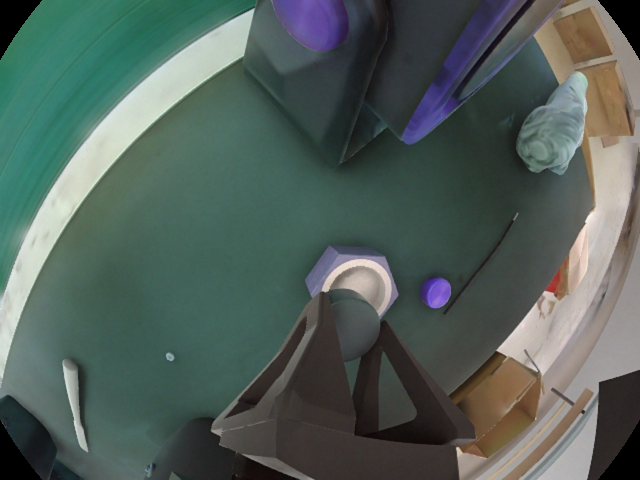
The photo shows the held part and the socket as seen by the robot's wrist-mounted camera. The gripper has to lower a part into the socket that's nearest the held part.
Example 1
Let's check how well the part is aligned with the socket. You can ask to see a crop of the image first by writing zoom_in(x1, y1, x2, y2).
zoom_in(220, 190, 440, 410)
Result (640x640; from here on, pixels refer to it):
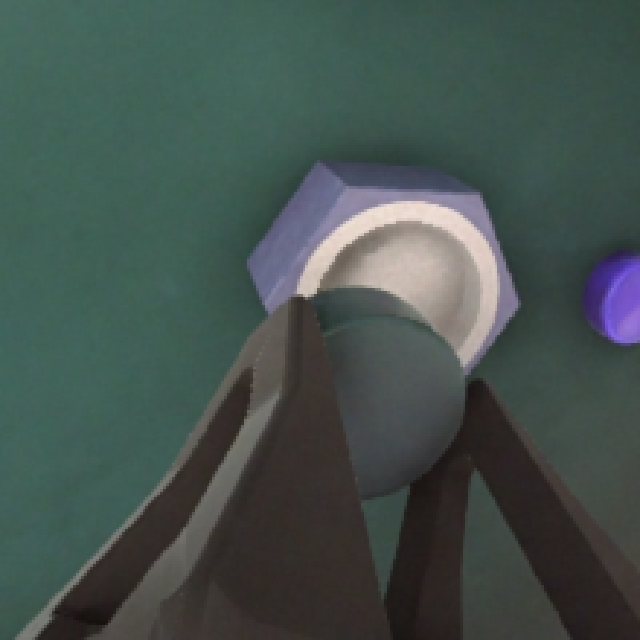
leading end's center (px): [343, 378]
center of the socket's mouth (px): [400, 306]
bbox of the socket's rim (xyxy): [313, 221, 481, 385]
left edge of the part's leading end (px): [244, 388]
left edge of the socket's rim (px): [313, 314]
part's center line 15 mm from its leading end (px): [366, 417]
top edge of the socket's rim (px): [404, 221]
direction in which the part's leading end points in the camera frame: [-0.20, -0.16, 0.97]
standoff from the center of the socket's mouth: 21.5 mm
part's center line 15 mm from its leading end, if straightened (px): [365, 418]
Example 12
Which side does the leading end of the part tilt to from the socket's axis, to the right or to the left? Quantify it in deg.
left, 1°
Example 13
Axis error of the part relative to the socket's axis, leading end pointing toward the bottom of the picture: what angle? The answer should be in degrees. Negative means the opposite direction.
1
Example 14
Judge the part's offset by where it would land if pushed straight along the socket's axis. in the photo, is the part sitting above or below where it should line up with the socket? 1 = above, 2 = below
2
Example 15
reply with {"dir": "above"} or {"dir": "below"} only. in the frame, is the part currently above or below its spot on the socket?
{"dir": "below"}
